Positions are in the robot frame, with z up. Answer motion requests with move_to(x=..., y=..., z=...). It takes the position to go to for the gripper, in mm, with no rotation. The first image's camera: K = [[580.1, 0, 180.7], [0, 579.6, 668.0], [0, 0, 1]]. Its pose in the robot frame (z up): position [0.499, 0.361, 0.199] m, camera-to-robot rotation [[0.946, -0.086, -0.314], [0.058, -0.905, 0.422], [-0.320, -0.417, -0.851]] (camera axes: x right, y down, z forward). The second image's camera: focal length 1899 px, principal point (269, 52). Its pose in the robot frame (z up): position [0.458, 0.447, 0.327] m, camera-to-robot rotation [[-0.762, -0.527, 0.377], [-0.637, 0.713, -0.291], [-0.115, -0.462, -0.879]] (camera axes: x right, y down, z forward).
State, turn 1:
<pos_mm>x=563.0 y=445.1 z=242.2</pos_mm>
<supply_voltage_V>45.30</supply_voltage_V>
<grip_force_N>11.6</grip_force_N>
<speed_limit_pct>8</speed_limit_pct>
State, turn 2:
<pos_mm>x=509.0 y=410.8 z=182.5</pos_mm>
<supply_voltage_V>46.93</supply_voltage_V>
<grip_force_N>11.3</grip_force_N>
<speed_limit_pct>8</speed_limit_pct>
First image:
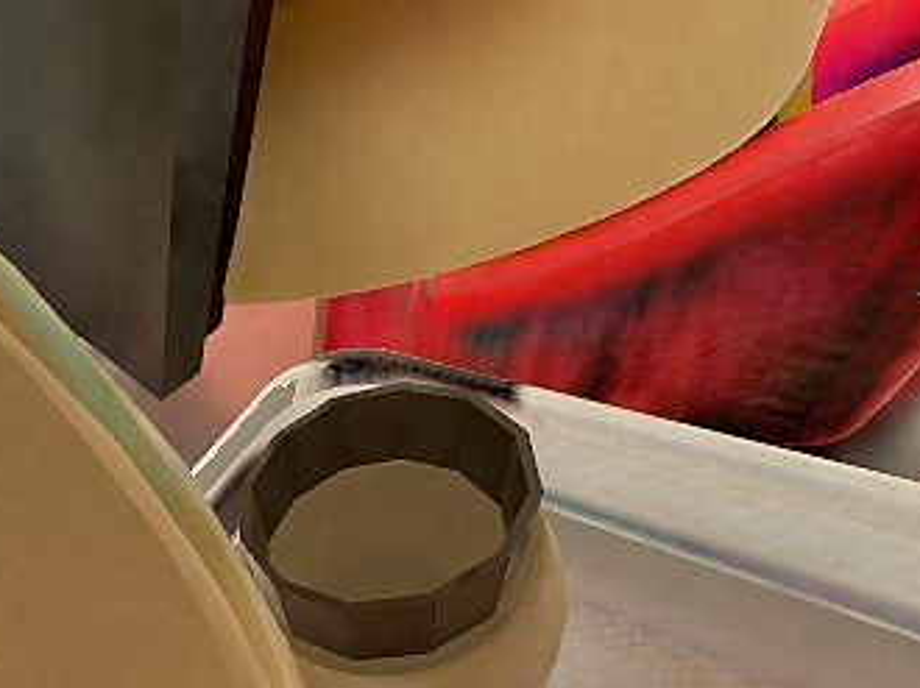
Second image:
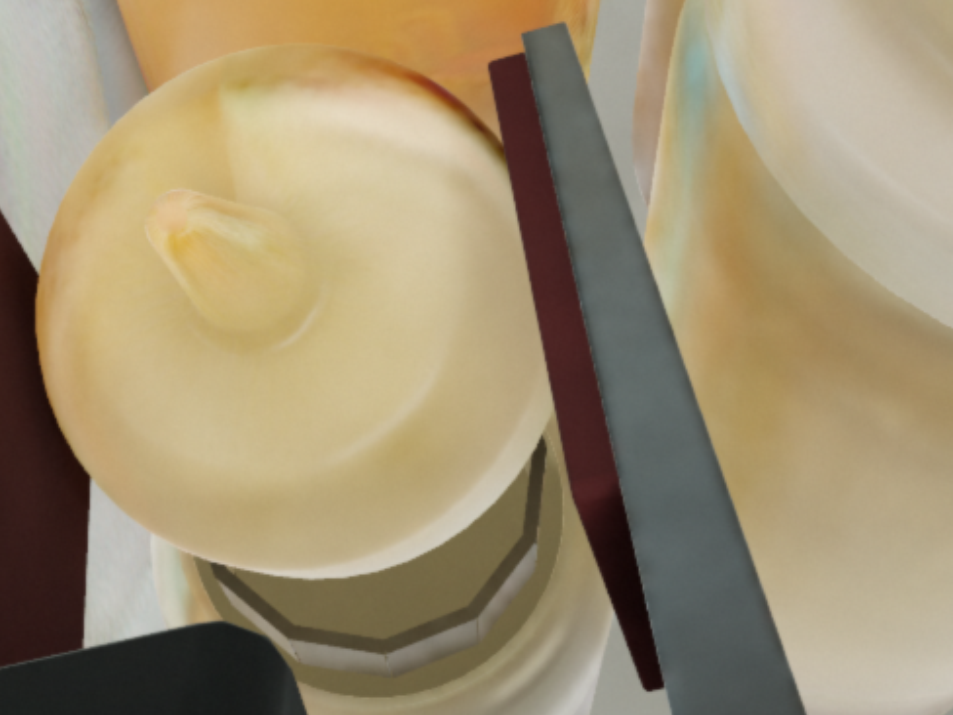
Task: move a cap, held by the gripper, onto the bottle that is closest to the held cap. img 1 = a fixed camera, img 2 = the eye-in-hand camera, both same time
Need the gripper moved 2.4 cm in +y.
move_to(x=509.0, y=434.8, z=182.5)
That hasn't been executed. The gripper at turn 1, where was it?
x=563.0 y=445.1 z=242.2
